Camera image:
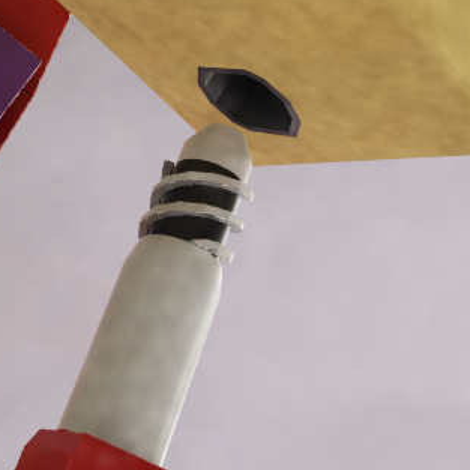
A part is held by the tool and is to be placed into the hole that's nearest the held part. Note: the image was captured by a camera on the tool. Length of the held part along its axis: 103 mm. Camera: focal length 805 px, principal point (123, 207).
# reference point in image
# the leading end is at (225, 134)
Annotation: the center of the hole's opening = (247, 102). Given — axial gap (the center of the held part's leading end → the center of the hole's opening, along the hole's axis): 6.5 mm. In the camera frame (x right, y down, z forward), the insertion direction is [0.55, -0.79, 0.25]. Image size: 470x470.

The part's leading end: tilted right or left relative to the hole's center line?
Left

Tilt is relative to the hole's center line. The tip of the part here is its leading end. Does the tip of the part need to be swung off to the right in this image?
Yes.

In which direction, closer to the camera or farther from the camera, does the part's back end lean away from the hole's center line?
Closer

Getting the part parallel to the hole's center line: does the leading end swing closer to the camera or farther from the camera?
Closer

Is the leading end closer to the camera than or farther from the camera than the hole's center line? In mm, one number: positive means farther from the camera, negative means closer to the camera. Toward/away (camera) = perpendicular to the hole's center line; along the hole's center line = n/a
0.2
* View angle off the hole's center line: 64°
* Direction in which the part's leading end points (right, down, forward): [0.35, -0.86, 0.37]
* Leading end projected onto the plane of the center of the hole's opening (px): (247, 102)
